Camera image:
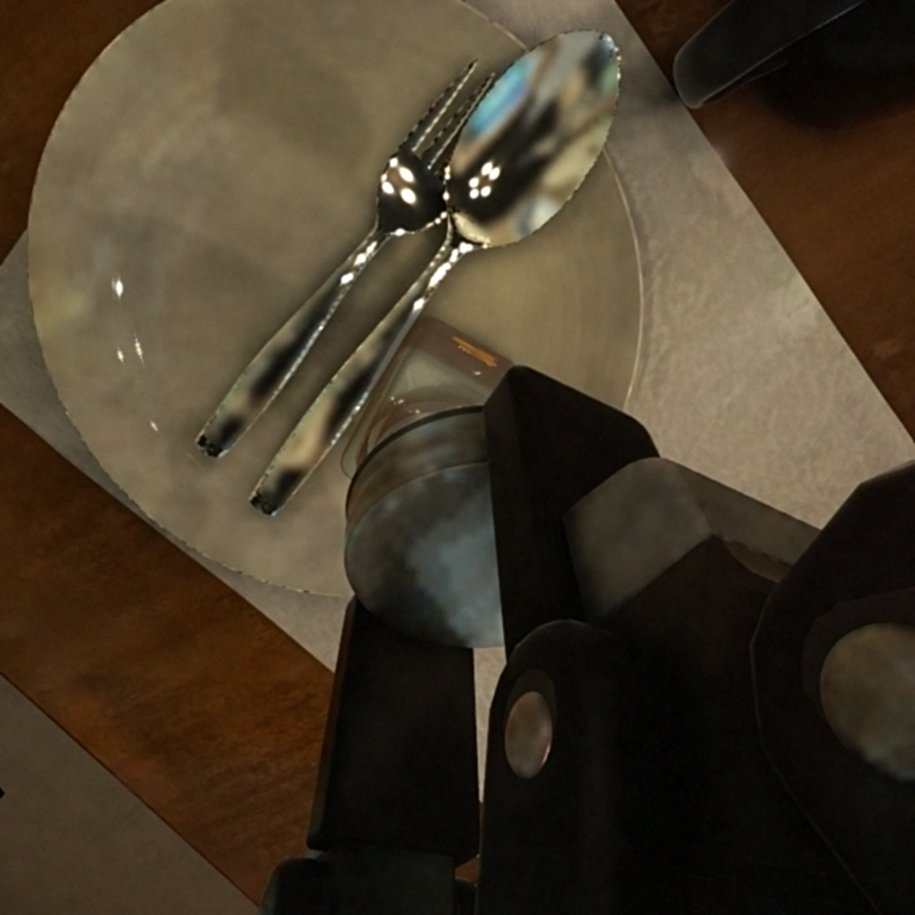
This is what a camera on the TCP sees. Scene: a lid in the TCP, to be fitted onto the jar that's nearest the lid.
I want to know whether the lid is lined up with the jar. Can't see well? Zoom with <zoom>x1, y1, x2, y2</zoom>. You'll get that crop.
<zoom>240, 240, 740, 740</zoom>
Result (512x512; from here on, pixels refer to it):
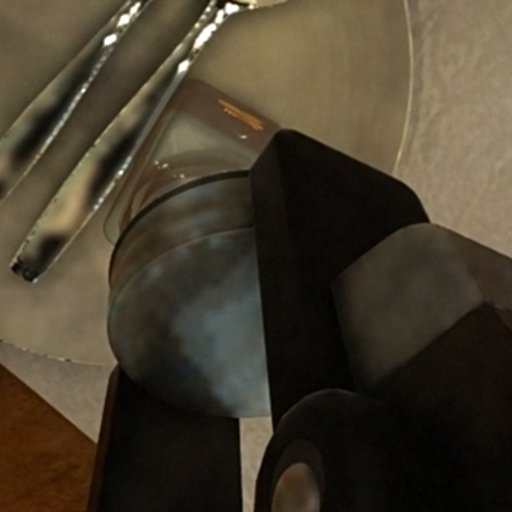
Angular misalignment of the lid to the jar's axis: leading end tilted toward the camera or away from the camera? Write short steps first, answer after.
If it were straight, the lid would be seen about 26° from end-on
It's seen about 45° from end-on
Its rear end leans 45 - 26 = 19° away from the camera, so its leading end points toward the camera
Final answer: toward
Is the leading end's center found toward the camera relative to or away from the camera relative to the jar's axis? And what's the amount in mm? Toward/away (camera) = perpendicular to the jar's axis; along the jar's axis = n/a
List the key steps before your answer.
Leading end at (249, 282), jar at (201, 246)
Gap along the axis ≈ 35.9 mm
Pushed straight on, it lands at (244, 209)
Its miss has a component of 39.1 px toward the camera
Scale that way ≈ 4.2 px/mm
Offset = 39.1 / 4.2 = 9.3 mm
Final answer: toward, 9.3 mm
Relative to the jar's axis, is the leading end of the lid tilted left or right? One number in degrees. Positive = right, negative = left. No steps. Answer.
-4
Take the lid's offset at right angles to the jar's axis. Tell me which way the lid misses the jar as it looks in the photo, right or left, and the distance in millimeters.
Right, 9.3 millimeters
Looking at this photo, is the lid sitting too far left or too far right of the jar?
It's sitting too far right.
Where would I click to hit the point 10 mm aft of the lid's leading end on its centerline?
(253, 331)
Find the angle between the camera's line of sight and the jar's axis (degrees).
23°
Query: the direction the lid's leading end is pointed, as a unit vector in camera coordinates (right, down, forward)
[-0.03, -0.63, 0.78]
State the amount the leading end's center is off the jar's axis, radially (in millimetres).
13.1 mm
